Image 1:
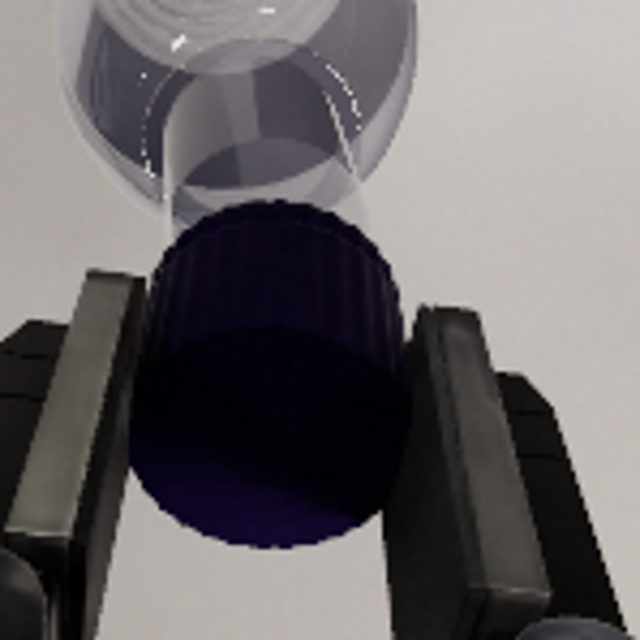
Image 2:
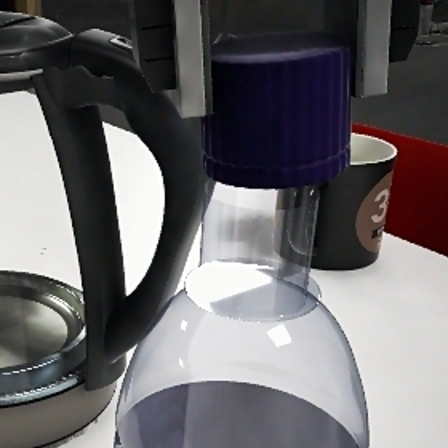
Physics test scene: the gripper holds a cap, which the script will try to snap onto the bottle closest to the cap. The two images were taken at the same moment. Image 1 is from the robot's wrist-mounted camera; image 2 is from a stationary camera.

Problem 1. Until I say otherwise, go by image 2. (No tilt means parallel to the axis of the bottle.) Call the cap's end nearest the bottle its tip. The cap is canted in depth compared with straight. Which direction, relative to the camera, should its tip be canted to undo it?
Toward the camera
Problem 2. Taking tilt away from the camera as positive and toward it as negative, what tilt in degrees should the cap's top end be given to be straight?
+2°
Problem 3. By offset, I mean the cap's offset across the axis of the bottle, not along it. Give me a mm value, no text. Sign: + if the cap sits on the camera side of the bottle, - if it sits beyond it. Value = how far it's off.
5.6
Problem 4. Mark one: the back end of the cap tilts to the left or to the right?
left
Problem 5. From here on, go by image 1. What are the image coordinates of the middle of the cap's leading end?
[273, 307]
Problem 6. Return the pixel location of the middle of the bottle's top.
[252, 147]
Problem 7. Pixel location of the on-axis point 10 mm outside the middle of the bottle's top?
[258, 180]
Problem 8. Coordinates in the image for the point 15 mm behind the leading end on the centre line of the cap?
[270, 385]
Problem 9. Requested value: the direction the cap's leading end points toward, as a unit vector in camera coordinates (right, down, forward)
[0.07, -0.54, 0.84]
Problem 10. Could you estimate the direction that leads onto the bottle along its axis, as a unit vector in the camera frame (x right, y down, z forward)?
[-0.04, -0.55, 0.84]
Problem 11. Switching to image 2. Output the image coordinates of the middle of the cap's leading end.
[274, 165]
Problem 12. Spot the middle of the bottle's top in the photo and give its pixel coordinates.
[251, 285]
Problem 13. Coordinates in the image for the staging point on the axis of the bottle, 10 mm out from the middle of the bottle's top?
[255, 245]
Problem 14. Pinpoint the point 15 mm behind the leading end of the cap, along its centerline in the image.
[274, 95]
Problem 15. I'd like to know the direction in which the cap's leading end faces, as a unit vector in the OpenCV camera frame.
[0.13, 0.89, 0.43]
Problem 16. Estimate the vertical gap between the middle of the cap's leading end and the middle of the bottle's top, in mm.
30.8 mm
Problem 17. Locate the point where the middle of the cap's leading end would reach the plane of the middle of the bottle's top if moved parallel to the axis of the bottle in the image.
[261, 296]
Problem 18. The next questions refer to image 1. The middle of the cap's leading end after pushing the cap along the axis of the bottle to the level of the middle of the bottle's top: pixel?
[253, 185]
